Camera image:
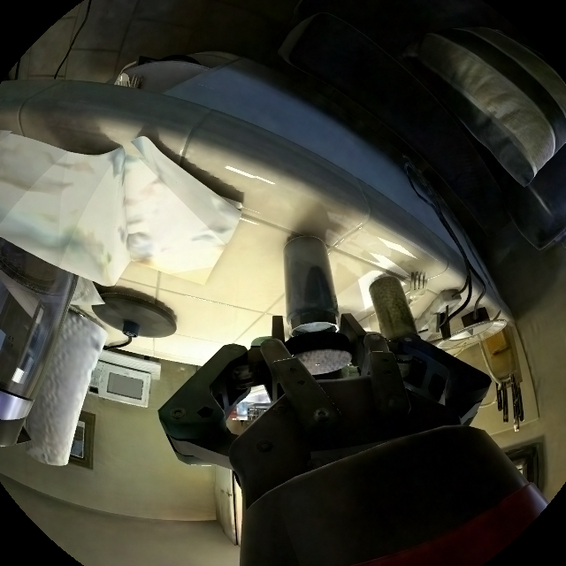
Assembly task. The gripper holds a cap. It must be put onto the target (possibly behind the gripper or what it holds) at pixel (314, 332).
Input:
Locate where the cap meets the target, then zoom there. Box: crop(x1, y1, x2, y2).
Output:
crop(250, 260, 380, 390)
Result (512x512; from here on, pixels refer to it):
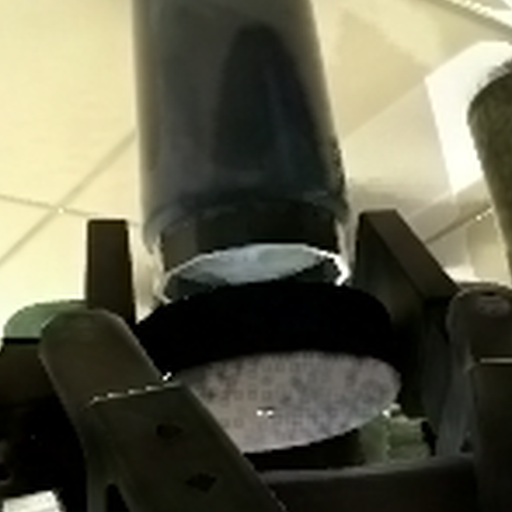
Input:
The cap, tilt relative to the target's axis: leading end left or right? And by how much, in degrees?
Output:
Left, 0.4°
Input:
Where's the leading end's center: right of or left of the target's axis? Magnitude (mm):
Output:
Left, 0.2 mm
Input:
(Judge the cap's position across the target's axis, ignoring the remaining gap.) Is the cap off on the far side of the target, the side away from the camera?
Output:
No
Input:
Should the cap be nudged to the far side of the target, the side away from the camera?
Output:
Yes
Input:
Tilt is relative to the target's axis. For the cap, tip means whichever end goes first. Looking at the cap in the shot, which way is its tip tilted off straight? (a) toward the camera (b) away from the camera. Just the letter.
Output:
b
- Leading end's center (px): [257, 342]
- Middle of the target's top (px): [252, 284]
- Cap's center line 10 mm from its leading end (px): [263, 398]
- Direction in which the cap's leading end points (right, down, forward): [-0.03, -0.77, 0.64]
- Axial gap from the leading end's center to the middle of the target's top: 19.7 mm
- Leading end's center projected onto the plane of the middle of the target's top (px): [246, 234]
